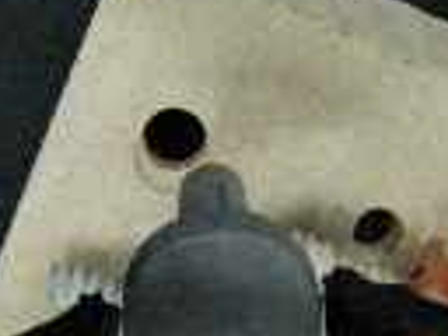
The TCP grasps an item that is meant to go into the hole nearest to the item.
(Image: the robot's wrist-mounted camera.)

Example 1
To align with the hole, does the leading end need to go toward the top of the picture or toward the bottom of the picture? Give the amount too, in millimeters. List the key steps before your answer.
Leading end at (211,192), hole at (173,139)
Gap along the axis ≈ 23.0 mm
Pushed straight in, it lands at (209,169)
Its miss has a component of 29.8 px toward the bottom of the picture
Scale that way ≈ 4.15 px/mm
Offset = 29.8 / 4.15 = 7.2 mm
So: up, 7.2 mm

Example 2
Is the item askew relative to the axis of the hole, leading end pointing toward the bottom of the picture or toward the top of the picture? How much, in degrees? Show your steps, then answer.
Leading end at (211,192)
50 mm back along its center line: (221,311)
If it were straight, that would be at (219,265)
The difference has a component of 46.6 px toward the bottom of the picture
At about 5.82 px/mm, that's 46.6 / 5.82 = 8.0 mm
Its tail end leans asin(8.0 / 50) = 9° that way, so its leading end points toward the top of the picture
So: up, 9 degrees

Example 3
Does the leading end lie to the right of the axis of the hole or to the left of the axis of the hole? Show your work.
Leading end at (211,192), hole at (173,139)
Gap along the axis ≈ 23.0 mm
Pushed straight in, it lands at (209,169)
Its miss has a component of 35.8 px to the right
Scale that way ≈ 4.23 px/mm
Offset = 35.8 / 4.23 = 8.5 mm
So: right

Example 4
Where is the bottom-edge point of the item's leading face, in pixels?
(211,222)

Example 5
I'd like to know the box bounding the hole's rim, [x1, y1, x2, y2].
[141, 107, 206, 171]

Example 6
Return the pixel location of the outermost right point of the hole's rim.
(206,140)

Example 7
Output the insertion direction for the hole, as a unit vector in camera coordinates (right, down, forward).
[0.03, -0.15, 0.99]

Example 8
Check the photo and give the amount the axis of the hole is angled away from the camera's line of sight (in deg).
10 degrees

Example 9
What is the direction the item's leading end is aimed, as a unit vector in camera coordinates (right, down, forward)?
[0.02, -0.31, 0.95]

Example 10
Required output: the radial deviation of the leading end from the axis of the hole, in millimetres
11.1 mm
